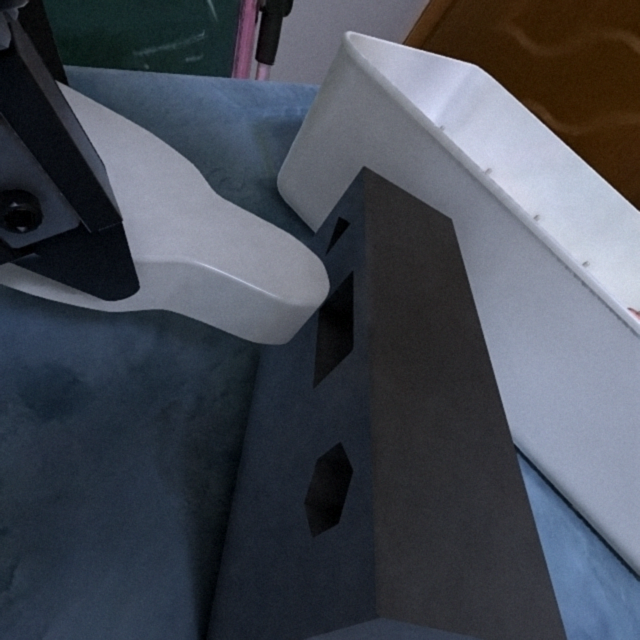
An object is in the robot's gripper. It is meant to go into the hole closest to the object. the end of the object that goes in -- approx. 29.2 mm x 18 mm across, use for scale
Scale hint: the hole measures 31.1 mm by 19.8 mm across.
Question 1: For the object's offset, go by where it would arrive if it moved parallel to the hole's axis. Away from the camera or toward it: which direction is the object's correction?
Toward the camera.
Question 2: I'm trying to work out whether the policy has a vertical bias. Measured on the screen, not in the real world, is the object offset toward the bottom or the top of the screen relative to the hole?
Top
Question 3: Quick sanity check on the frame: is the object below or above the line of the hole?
Above
